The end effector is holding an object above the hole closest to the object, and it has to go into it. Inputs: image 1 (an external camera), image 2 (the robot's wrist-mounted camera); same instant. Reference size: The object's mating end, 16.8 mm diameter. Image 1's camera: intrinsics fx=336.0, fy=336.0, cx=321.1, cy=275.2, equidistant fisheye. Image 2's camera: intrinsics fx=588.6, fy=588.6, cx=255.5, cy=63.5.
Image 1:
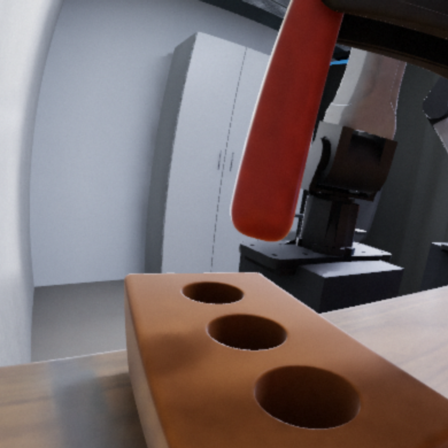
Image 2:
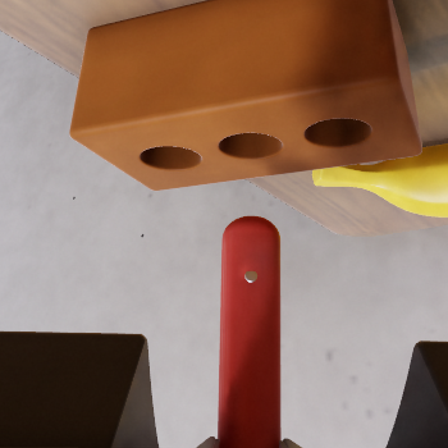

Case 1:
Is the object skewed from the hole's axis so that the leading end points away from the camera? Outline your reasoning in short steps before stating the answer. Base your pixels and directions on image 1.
Leading end at (257, 238)
50 mm back along its center line: (315, 37)
If it were straight, that would be at (295, 29)
The difference has a component of 2.5 px away from the camera
At about 1.71 px/mm, that's 2.5 / 1.71 = 1.5 mm
Its rear end leans asin(1.5 / 50) = 2° that way, so its leading end points toward the camera
Answer: No

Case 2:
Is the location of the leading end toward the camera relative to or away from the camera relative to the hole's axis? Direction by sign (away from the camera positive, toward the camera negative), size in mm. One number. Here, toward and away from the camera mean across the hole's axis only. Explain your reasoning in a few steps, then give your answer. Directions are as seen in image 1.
Image 1: leading end at (257, 238), hole at (247, 330)
Image 2: leading end at (251, 219), hole at (250, 146)
Let g be the gap along the axis, d the offset away from image 1's camera, and s the offset to the right in image 1
s ≈ 0.0 mm
In image 1 it looks 20.7 mm out along the axis: 0.9 g + 0.44 d = 20.7
In image 2 it looks 0.0 mm across the axis (right is positive): -1.0 d + 0.09 s = 0.0
Solving: g = 23.0 mm, d = 0.0 mm
Answer: 0.0

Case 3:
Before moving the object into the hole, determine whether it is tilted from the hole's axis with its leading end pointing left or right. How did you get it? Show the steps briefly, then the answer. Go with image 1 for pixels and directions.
Leading end at (257, 238)
50 mm back along its center line: (315, 37)
If it were straight, that would be at (295, 29)
The difference has a component of 21.3 px right
At about 4.32 px/mm, that's 21.3 / 4.32 = 4.9 mm
Its rear end leans asin(4.9 / 50) = 6° that way, so its leading end points left
Answer: Left
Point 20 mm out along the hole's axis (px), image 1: (255, 252)
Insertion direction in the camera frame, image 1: [-0.17, 0.95, 0.26]
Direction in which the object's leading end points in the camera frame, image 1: [-0.26, 0.94, 0.21]
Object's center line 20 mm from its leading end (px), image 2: (250, 290)
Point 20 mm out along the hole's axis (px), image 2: (251, 209)
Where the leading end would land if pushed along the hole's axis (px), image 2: (250, 146)
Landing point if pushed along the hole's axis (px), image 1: (247, 330)

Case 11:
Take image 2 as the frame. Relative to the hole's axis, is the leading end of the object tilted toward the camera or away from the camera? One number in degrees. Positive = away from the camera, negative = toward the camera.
6

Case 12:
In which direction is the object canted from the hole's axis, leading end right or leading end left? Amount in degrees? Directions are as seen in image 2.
1° right

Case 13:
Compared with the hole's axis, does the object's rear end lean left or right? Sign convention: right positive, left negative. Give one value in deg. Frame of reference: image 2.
-1
